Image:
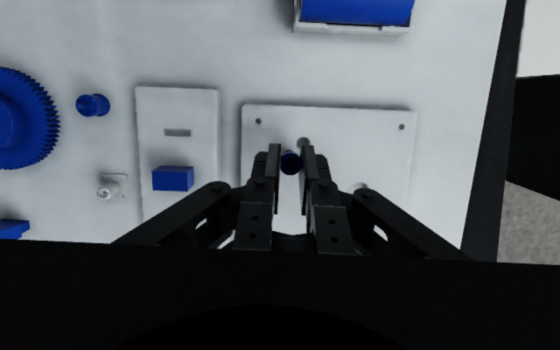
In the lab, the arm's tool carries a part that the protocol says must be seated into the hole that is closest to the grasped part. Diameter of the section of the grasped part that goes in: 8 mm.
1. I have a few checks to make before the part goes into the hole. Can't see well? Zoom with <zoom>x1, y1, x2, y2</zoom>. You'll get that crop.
<zoom>230, 110, 330, 210</zoom>
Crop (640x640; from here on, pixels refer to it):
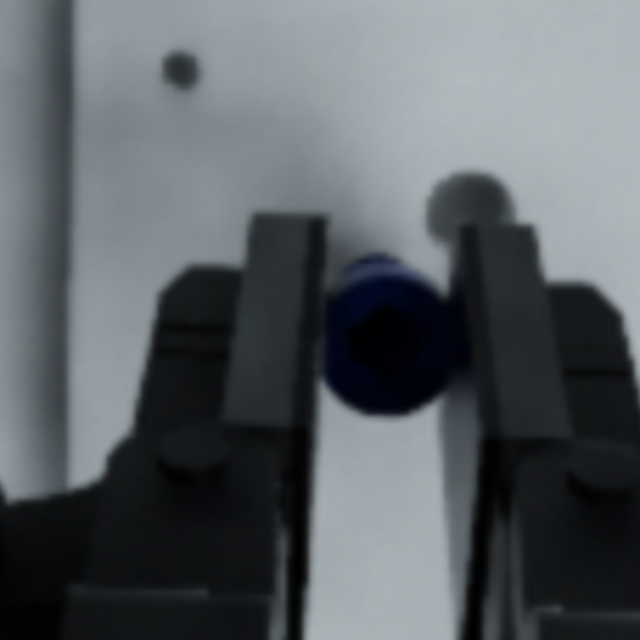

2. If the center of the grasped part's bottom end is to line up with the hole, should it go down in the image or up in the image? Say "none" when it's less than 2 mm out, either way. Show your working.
Leading end at [377, 294], hole at [469, 216]
Gap along the axis ≈ 3.3 mm
Pushed straight in, it lands at [376, 288]
Its miss has a component of 71.7 px down in the image
Scale that way ≈ 9.94 px/mm
Offset = 71.7 / 9.94 = 7.2 mm
So: Up

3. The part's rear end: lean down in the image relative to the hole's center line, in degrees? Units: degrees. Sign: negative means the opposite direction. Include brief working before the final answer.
Leading end at [377, 294]
20 mm back along its center line: [384, 330]
If it were straight, that would be at [387, 335]
The difference has a component of 5.2 px up in the image
At about 10.99 px/mm, that's 5.2 / 10.99 = 0.5 mm
Its rear end leans asin(0.5 / 20) = 1° that way, so its leading end points down in the image
So: -1
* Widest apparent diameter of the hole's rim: 91 px
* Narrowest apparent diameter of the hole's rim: 87 px
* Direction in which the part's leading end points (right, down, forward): [0.00, -0.22, 0.98]
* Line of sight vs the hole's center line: 10°
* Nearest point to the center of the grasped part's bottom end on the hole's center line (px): [472, 221]
